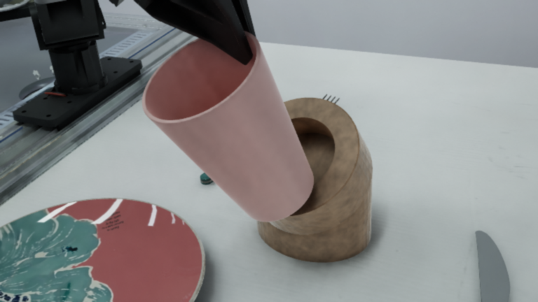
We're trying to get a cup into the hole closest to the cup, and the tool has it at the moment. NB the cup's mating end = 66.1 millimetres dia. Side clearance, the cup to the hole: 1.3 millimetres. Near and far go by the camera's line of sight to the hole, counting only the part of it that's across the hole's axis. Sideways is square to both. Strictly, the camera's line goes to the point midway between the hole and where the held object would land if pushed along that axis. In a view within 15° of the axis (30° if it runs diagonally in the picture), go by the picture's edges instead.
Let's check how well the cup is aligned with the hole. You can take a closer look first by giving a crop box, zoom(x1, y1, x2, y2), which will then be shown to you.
zoom(130, 2, 430, 302)
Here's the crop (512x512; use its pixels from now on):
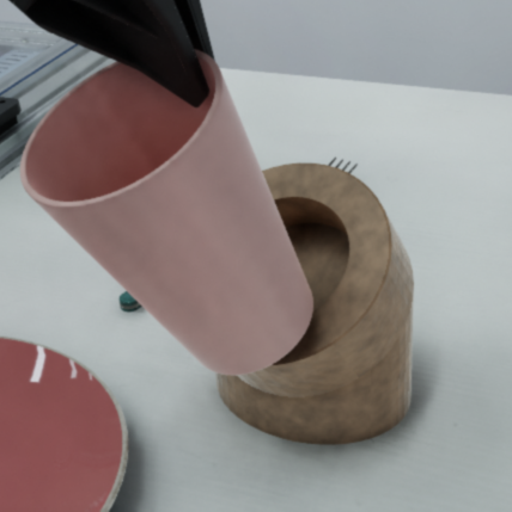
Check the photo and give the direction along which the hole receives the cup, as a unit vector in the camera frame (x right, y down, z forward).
[0.38, 0.46, 0.80]
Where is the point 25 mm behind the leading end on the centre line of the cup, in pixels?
(230, 288)
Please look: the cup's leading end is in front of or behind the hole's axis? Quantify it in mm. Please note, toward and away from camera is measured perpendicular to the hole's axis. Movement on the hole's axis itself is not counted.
22.9 mm in front
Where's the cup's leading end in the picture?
(253, 322)
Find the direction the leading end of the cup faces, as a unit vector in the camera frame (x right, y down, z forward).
[0.42, 0.64, 0.64]
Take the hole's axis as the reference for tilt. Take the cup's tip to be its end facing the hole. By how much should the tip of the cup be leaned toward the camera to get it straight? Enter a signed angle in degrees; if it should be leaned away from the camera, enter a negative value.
-13°
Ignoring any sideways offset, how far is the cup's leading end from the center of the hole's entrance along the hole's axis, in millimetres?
7.5 mm
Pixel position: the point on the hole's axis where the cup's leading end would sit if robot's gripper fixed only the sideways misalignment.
(274, 251)
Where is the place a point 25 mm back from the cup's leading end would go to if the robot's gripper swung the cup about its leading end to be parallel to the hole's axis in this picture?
(232, 299)
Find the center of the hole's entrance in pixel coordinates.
(280, 259)
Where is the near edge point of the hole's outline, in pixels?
(320, 305)
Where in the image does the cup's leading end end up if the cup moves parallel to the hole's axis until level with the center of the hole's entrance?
(259, 329)
